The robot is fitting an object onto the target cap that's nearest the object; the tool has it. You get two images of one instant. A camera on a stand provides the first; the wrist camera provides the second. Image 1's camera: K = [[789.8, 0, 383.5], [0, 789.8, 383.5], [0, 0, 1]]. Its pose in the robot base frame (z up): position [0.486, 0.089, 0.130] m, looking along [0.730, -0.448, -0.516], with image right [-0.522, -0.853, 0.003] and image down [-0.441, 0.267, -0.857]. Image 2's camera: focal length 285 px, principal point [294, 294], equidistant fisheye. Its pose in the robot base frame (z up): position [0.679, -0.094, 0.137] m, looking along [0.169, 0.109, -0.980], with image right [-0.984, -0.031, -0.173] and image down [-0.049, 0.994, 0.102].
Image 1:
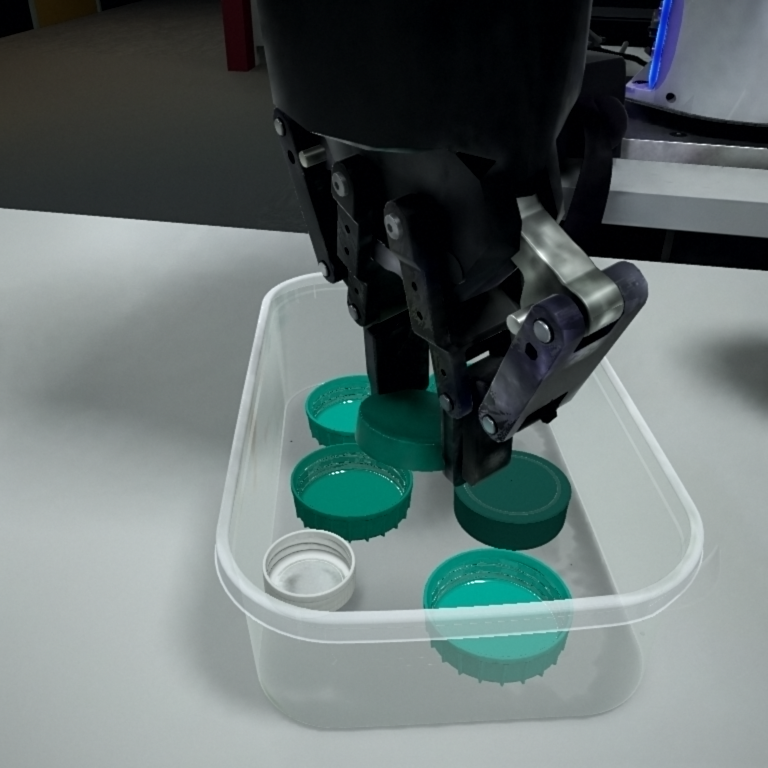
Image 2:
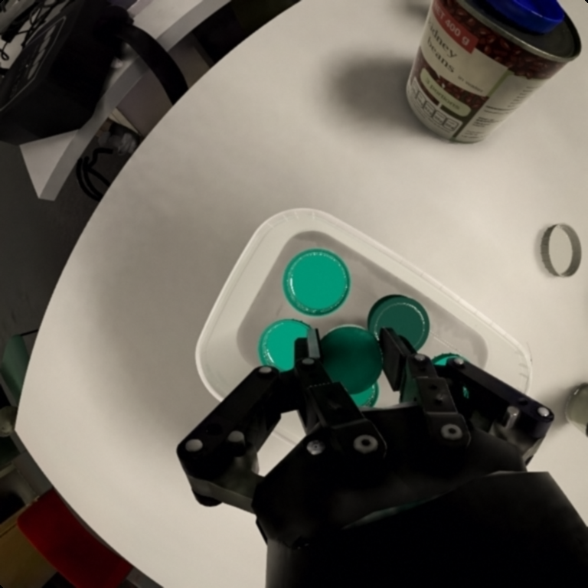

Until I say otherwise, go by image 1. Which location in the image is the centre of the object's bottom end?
[414, 440]
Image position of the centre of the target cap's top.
[351, 476]
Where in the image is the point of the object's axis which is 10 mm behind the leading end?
[417, 415]
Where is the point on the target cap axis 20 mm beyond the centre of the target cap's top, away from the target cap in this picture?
[350, 427]
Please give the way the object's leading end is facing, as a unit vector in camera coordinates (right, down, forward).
[-0.11, 0.90, 0.43]
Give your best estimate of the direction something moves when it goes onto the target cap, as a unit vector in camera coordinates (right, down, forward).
[0.00, 0.86, 0.52]
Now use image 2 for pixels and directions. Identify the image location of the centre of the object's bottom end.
[348, 358]
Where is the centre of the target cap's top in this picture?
[347, 393]
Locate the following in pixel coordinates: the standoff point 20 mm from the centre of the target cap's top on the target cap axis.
[347, 408]
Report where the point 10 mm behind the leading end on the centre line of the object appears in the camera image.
[348, 361]
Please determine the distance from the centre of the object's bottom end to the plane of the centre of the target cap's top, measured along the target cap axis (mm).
4.4 mm
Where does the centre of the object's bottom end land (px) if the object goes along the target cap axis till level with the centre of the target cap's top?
[348, 356]
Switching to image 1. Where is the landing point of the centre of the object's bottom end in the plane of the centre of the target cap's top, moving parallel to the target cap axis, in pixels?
[413, 450]
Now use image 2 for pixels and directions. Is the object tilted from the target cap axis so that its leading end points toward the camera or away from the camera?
away
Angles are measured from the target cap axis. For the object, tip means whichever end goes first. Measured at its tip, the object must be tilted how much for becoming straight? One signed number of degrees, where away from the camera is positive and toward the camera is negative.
-8°
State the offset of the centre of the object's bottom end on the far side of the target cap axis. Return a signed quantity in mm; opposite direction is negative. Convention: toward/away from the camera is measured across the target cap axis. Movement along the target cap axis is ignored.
-25.9
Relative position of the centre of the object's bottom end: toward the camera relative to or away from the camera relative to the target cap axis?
toward
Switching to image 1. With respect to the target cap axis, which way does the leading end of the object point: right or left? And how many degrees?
left, 6°
